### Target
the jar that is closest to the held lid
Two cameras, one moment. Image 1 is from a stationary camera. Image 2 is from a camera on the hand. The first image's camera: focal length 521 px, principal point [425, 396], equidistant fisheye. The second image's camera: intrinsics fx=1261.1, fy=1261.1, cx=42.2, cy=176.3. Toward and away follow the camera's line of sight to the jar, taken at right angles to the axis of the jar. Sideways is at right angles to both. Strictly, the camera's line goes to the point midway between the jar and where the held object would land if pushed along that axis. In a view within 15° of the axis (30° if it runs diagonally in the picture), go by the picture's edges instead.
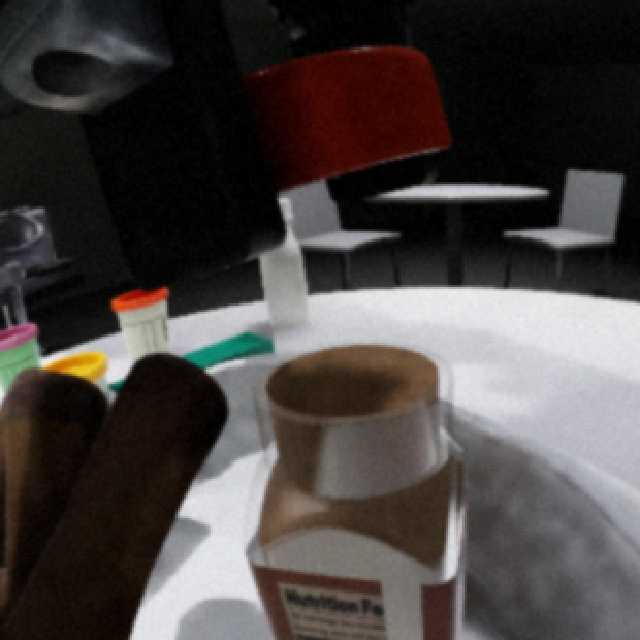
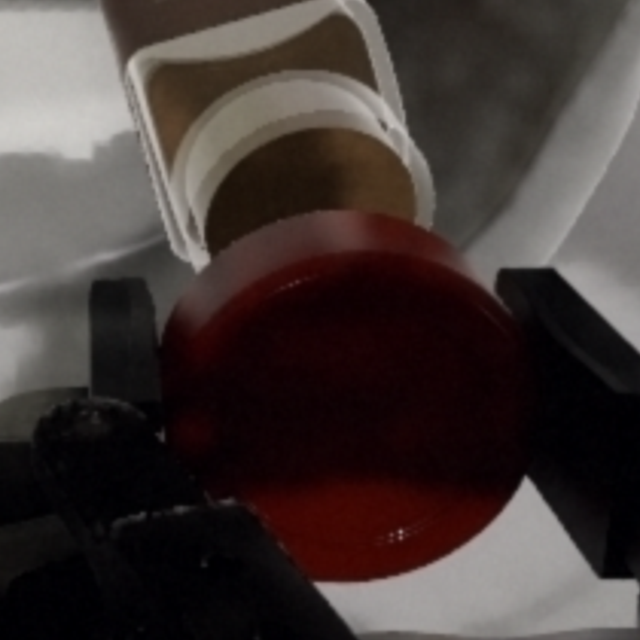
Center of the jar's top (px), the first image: [352, 374]
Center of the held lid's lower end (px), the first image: [315, 181]
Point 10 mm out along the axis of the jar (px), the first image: [347, 323]
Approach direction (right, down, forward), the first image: [0.03, 0.90, 0.44]
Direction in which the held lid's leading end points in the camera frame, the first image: [0.24, 0.87, 0.43]
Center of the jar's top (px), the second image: [311, 222]
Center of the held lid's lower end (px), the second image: [329, 371]
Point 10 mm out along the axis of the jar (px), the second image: [329, 258]
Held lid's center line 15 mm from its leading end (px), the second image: [355, 430]
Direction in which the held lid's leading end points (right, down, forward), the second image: [0.02, -0.31, 0.95]
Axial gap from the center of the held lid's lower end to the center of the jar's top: 36 mm
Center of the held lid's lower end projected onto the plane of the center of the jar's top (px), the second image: [266, 225]
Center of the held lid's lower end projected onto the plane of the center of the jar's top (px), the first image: [333, 389]
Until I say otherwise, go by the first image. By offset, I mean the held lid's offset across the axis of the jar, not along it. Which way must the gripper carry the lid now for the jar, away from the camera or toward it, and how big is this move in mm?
Away from the camera, 6 mm.
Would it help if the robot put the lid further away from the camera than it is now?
Yes
